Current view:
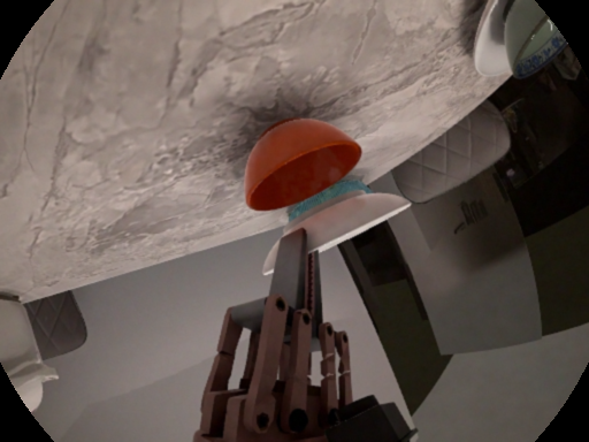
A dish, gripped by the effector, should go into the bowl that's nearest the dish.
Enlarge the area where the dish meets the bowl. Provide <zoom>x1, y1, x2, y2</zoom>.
<zoom>210, 110, 390, 290</zoom>
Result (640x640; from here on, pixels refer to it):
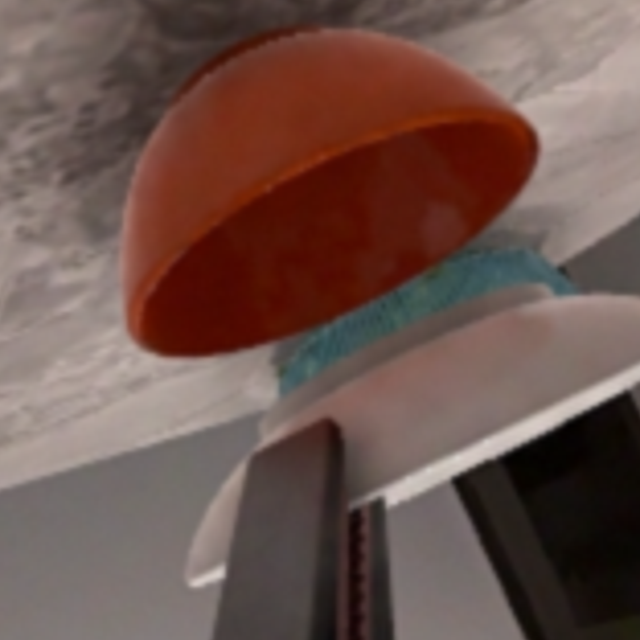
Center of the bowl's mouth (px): (343, 253)
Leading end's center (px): (406, 362)
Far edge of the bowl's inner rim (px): (368, 301)
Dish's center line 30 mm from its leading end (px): (454, 462)
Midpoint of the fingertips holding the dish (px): (314, 474)
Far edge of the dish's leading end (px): (415, 383)
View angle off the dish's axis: 80.3°
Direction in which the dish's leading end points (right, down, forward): [-0.41, -0.89, 0.19]
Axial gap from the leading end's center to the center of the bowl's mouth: 28.7 mm
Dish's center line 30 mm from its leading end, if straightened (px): (454, 461)
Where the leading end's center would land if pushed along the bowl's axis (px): (360, 271)
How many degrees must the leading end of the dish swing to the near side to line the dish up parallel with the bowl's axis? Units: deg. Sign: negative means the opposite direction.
+0.2
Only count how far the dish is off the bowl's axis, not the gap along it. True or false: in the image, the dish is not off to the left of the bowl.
True
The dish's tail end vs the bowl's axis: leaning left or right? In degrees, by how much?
Left, 0.4°
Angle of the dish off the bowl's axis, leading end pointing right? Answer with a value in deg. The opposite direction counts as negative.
+0.4
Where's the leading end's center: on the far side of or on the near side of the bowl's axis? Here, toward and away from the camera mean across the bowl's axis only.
Far side
